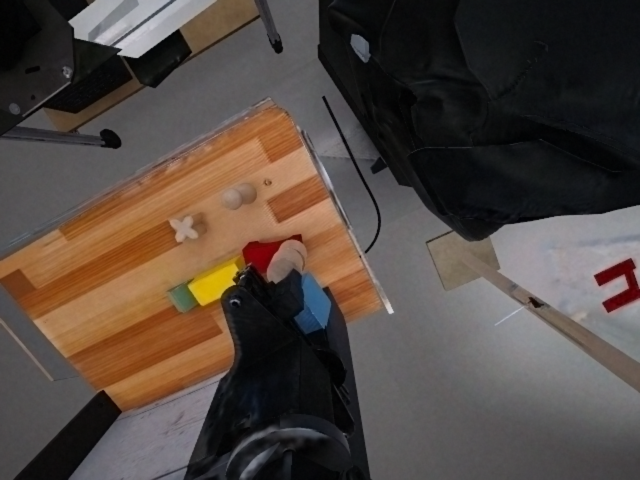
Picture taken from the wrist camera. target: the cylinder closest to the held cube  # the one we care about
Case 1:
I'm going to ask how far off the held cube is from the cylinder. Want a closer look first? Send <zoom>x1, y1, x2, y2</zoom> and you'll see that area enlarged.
<zoom>240, 230, 390, 380</zoom>
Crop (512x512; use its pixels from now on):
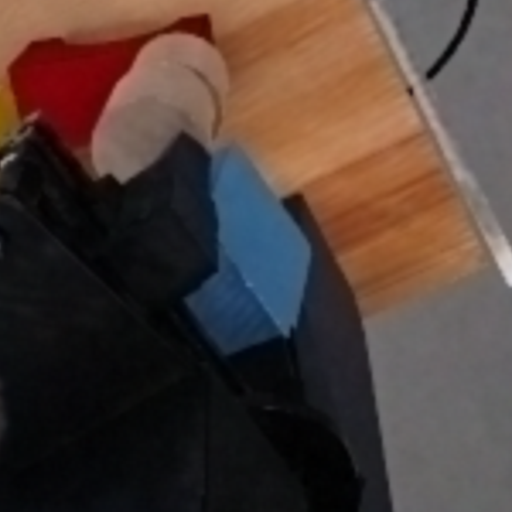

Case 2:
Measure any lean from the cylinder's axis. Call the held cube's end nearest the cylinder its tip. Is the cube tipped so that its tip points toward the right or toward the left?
Its tip points toward the right.

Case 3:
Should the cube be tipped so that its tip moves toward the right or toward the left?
Its tip should move toward the left.

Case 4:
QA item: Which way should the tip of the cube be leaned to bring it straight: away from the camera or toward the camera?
The tip should be leaned 11° away from the camera.

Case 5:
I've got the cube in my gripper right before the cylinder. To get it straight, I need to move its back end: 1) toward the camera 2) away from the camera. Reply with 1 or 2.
1
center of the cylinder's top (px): [149, 152]
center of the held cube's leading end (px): [217, 218]
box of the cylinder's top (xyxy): [91, 97, 207, 205]
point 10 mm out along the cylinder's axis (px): [143, 168]
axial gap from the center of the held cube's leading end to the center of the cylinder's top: 33.0 mm
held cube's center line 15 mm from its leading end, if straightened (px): [212, 253]
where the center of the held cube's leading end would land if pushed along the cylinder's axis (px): [225, 158]
